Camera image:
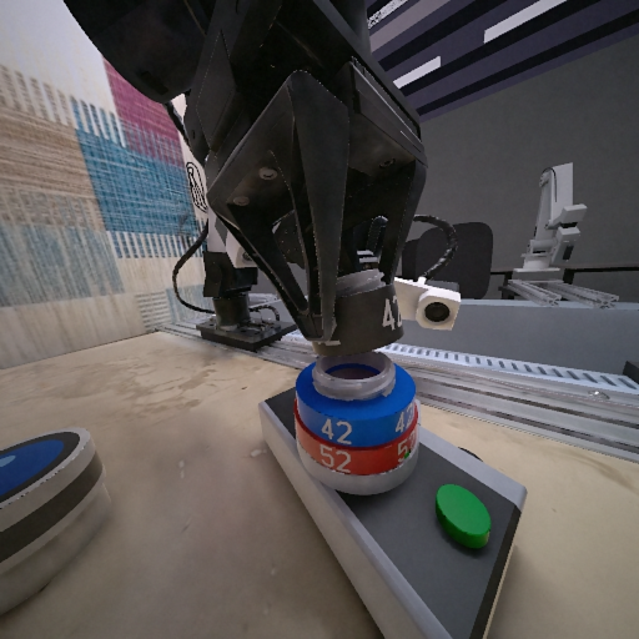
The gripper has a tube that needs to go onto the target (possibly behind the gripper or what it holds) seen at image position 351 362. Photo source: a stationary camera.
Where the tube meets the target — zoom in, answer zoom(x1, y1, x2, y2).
zoom(260, 230, 440, 410)
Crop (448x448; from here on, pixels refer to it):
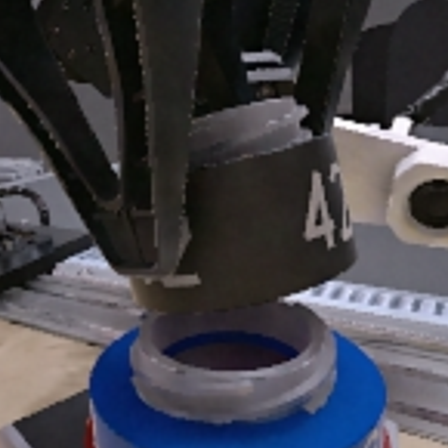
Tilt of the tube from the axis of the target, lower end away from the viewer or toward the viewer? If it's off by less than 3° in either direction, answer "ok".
toward
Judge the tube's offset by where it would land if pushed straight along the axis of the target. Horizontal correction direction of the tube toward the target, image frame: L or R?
L
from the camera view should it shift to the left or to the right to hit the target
to the left
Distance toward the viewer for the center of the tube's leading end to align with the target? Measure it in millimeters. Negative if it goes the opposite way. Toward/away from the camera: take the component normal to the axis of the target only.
12
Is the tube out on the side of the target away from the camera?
Yes
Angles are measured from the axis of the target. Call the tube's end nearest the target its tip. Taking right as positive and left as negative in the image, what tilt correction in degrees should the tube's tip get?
-11.0°
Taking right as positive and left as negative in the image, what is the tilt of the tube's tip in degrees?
11.0°
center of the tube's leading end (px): (240, 274)
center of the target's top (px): (228, 328)
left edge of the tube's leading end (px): (135, 295)
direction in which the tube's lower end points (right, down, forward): [0.24, 0.97, 0.10]
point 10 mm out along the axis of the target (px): (226, 283)
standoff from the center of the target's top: 7 mm
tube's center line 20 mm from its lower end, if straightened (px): (238, 187)
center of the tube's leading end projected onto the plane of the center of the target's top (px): (241, 303)
